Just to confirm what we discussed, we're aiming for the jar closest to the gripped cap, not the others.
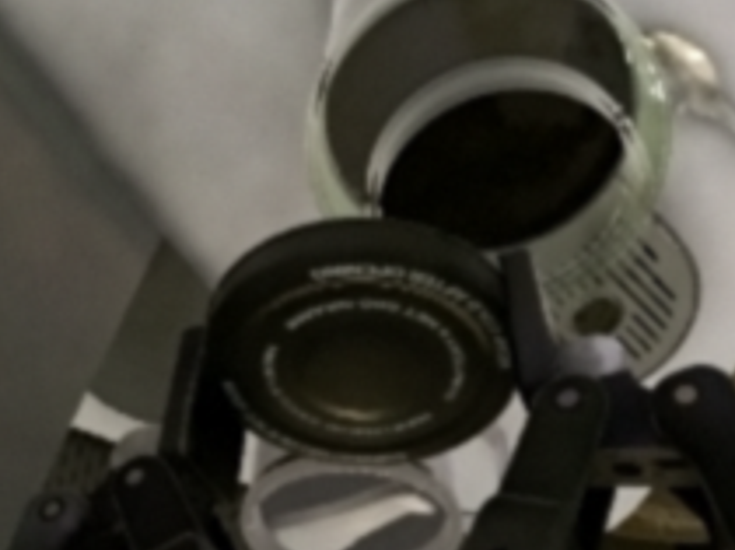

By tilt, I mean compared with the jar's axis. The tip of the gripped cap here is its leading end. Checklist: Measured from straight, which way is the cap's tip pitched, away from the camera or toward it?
The tip is pitched 6° toward the camera.

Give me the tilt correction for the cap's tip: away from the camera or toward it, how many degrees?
Away from the camera, 6°

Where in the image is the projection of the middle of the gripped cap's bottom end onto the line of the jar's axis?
[517, 230]

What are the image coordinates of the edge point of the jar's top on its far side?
[519, 334]

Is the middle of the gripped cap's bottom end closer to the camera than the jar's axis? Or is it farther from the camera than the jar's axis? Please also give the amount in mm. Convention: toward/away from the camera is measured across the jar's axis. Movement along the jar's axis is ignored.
farther, 23.9 mm

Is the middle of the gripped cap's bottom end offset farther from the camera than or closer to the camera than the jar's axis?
farther

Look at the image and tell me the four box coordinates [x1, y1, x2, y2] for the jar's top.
[365, 77, 654, 335]

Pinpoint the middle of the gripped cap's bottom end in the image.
[364, 342]

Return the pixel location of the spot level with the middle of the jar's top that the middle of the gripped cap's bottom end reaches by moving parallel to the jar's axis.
[365, 328]

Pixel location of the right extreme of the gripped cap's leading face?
[523, 325]

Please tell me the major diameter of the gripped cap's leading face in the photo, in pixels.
316 px

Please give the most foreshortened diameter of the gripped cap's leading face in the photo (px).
223 px

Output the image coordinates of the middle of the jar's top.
[514, 217]

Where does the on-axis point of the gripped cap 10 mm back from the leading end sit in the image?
[363, 375]
